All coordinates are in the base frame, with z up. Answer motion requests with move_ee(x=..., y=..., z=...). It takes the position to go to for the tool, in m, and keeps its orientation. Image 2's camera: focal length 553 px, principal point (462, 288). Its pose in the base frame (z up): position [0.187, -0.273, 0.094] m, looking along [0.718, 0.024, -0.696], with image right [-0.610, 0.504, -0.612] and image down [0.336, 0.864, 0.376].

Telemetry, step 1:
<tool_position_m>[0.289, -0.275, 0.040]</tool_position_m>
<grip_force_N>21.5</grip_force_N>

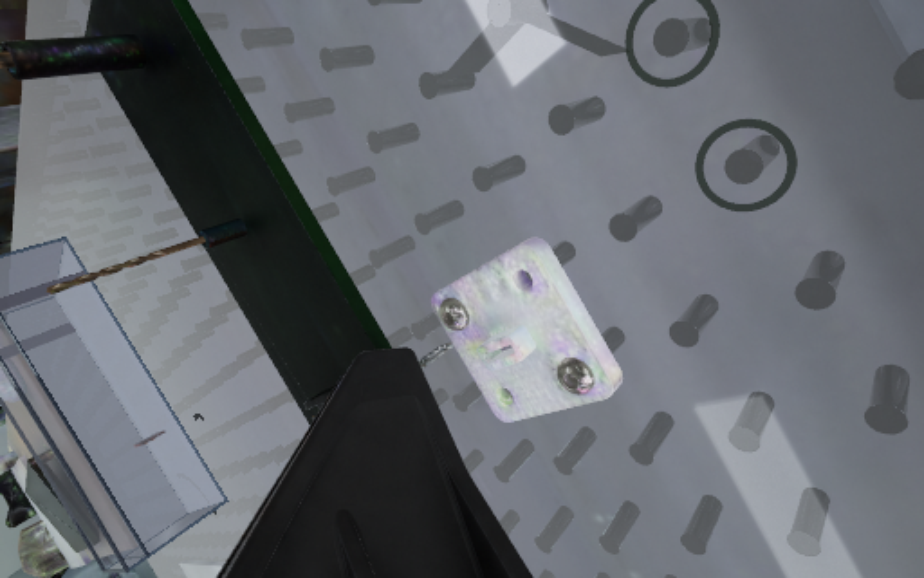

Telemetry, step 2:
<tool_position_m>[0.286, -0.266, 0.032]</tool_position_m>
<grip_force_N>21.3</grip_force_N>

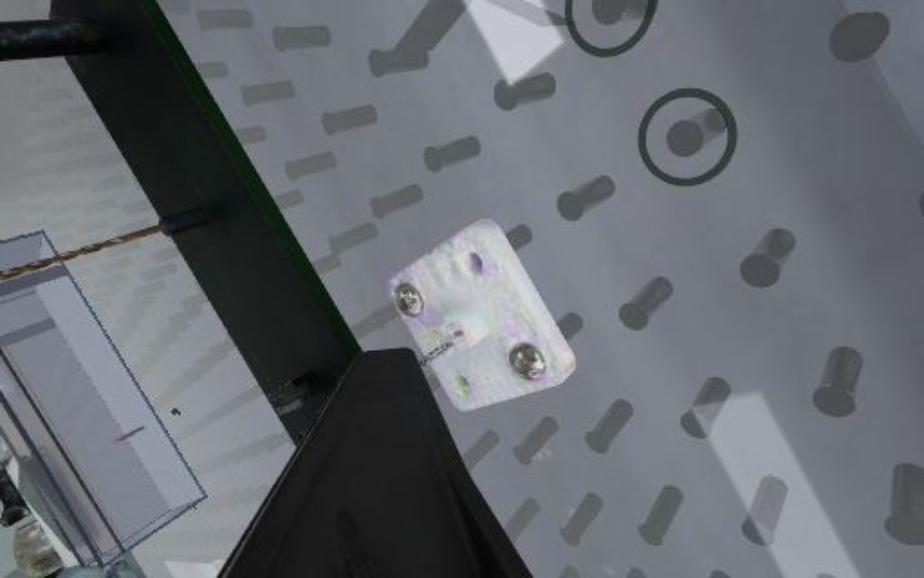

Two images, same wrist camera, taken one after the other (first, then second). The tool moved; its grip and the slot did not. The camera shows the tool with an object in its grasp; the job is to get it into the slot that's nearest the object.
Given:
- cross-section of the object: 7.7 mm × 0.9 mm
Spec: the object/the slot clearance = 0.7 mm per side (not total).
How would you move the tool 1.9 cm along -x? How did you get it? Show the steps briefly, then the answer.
Now at [0.286, -0.266, 0.032]
Move by [-0.019, 0.000, 0.000]
x: 0.286 - 0.019 = 0.267
y: -0.266 + 0.000 = -0.266
z: 0.032 + 0.000 = 0.032
Answer: move_ee(x=0.267, y=-0.266, z=0.032)
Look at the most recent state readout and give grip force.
21.3 N
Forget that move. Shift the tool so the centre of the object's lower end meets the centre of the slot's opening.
move_ee(x=0.286, y=-0.267, z=0.031)
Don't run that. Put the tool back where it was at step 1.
move_ee(x=0.289, y=-0.275, z=0.040)
